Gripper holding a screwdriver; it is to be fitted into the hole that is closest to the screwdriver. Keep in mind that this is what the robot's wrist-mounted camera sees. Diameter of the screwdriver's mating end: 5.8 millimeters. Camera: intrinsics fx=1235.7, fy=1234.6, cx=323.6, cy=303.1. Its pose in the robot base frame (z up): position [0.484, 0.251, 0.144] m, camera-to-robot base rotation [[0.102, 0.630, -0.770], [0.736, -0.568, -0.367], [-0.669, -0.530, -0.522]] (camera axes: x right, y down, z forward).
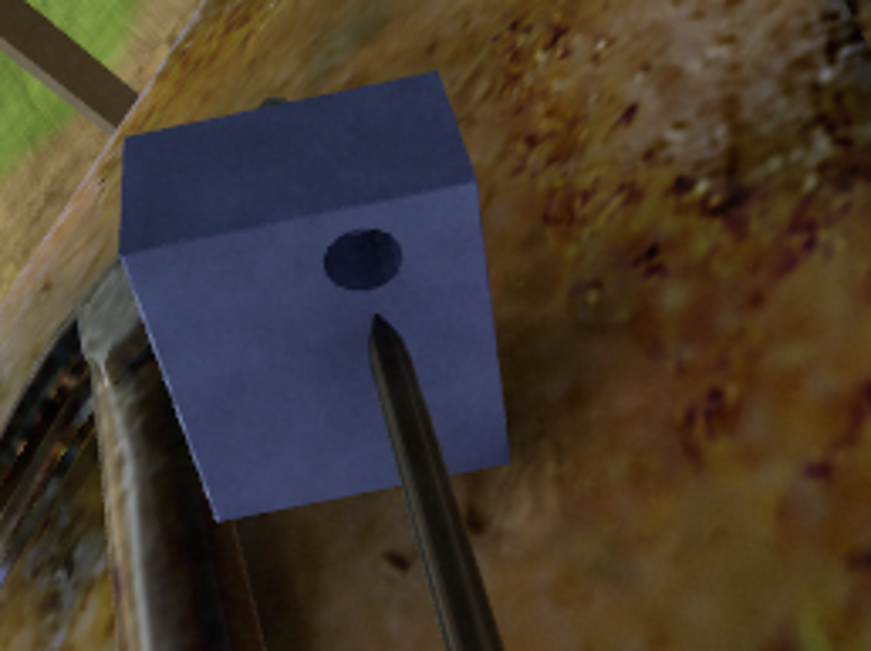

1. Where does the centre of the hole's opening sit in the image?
x=363, y=260
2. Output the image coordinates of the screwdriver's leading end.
x=376, y=316
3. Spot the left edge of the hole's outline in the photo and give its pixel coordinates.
x=324, y=268
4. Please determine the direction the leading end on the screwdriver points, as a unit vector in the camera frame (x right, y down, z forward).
[-0.12, -0.54, 0.83]
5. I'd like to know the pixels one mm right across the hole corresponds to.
6.9
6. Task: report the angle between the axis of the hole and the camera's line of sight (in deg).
38°
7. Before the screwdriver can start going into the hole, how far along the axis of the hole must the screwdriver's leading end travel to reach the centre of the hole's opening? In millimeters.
9.2 mm
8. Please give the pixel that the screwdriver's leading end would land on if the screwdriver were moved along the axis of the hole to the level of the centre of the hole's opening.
x=368, y=276
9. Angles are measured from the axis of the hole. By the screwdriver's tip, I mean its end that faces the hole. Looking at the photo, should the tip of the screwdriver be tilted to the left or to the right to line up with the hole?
To the right.
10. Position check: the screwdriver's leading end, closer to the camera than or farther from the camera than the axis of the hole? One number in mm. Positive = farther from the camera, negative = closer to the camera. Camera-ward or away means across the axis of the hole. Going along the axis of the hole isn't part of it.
3.0
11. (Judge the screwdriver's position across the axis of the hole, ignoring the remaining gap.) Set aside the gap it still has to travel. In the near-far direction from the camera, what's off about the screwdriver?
It's too far from the camera.
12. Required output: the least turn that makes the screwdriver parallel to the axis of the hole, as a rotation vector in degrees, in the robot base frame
[0, 4, -5]
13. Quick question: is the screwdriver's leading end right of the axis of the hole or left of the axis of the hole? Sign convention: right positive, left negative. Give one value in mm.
0.2
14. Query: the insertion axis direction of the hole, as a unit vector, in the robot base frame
[-1.00, 0.00, 0.00]
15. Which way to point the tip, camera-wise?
Toward the camera.
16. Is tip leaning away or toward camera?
away
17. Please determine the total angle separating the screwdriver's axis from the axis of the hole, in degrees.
7°
